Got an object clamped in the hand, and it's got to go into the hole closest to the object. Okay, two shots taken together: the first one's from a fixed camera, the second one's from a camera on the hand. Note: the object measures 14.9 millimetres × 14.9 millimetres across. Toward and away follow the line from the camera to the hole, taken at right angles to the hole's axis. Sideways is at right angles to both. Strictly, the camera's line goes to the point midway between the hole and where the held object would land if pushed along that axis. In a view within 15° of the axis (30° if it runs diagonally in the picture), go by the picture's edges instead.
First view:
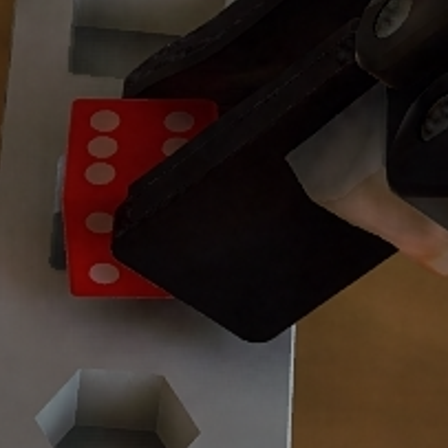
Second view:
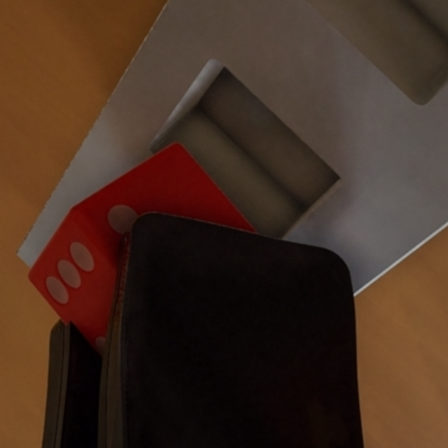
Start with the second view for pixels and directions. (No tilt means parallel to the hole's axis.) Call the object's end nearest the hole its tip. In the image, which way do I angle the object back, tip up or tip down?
Tip up
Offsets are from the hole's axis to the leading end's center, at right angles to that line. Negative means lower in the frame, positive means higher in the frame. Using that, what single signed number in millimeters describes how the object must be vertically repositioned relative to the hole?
+1.8 mm
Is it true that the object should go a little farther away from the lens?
No
